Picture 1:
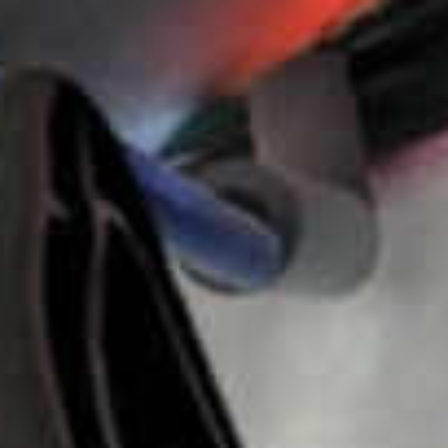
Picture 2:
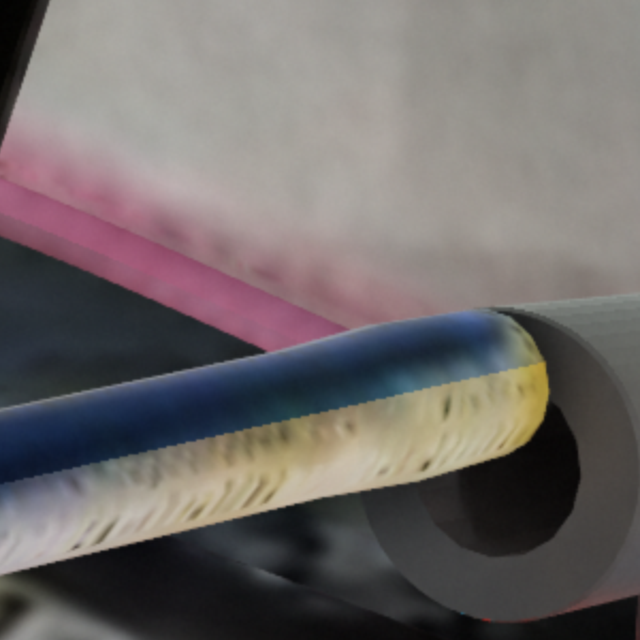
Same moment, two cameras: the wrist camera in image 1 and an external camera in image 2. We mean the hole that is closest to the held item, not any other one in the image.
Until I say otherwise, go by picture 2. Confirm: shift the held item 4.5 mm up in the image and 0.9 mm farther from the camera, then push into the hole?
Not yet. That move goes the wrong way. Tilt the held item's rear end 3° up in the image and 6° closer to the camera, pivoting on its leading end. Move the held item 4.5 mm down in the image and 0.9 mm farther from the camera. Then slide it straight in.
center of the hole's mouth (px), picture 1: [233, 226]
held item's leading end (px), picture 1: [248, 256]
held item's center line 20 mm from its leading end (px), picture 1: [195, 225]
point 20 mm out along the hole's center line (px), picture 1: [170, 213]
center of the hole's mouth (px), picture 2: [496, 466]
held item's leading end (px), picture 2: [484, 382]
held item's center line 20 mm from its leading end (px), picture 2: [271, 430]
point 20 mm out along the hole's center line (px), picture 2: [321, 496]
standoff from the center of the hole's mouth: 1.7 mm
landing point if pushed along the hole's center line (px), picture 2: [497, 380]
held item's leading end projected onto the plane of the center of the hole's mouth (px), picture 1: [253, 256]
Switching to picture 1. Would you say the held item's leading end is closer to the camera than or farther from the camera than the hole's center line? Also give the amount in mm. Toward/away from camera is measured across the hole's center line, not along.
3.3 mm closer
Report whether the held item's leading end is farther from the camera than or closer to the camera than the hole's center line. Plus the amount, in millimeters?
3.3 mm closer
